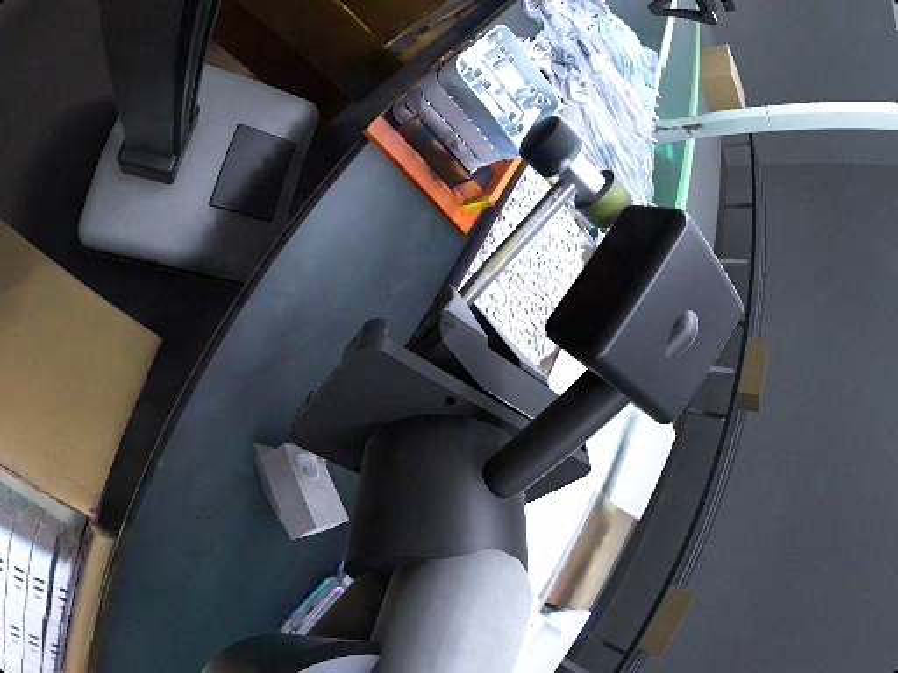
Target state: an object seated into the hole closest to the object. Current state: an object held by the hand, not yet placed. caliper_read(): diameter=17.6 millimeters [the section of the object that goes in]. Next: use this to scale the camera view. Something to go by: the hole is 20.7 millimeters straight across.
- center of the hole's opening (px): [308, 465]
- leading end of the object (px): [322, 459]
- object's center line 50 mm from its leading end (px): [353, 423]
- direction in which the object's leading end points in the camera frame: [-0.63, 0.67, 0.40]
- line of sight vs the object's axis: 40.1°
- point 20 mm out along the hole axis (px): [327, 454]
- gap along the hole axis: 14.2 mm
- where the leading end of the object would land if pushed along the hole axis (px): [308, 466]
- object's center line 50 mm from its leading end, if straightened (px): [374, 429]
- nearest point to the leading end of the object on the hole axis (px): [321, 458]
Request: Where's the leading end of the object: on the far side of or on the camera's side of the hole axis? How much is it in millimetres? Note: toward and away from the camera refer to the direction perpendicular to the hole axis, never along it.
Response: Can't tell exactly from this view: somewhere between 3.0 mm to the camera's side and 8.0 mm to the far side. A closer look or another angle would help.
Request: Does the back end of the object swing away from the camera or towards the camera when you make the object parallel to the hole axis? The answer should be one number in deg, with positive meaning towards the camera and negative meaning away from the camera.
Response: -19.7
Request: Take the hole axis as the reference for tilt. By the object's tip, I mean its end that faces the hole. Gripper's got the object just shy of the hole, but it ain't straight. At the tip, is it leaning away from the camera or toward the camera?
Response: Away
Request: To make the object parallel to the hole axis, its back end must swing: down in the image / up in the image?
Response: down
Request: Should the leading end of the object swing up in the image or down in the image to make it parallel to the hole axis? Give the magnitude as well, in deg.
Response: up, 11.8°
